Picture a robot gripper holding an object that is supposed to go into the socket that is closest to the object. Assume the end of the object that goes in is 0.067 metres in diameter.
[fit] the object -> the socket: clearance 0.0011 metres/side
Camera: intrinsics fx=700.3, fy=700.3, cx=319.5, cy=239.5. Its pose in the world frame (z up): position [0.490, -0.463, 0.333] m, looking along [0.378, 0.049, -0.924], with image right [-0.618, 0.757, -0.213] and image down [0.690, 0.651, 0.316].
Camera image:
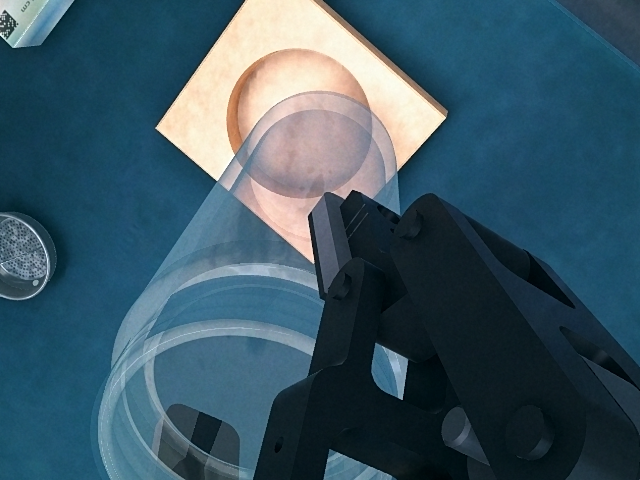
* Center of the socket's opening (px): (297, 125)
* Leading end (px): (320, 164)
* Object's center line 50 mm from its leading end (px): (310, 204)
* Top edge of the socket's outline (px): (297, 48)
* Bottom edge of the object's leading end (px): (321, 233)
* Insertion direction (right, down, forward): [0.21, -0.32, 0.92]
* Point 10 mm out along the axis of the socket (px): (292, 129)
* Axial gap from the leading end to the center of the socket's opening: 15.0 mm
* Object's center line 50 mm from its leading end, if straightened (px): (292, 193)
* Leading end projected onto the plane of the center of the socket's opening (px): (327, 157)
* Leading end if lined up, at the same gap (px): (289, 131)

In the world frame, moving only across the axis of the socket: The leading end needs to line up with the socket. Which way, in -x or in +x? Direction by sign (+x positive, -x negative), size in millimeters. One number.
-2.2

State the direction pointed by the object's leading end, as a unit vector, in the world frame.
[0.02, -0.15, -0.99]

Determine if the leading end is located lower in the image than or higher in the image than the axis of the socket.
Lower

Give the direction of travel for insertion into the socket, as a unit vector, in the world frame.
[0.00, 0.00, -1.00]
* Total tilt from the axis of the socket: 9.0°
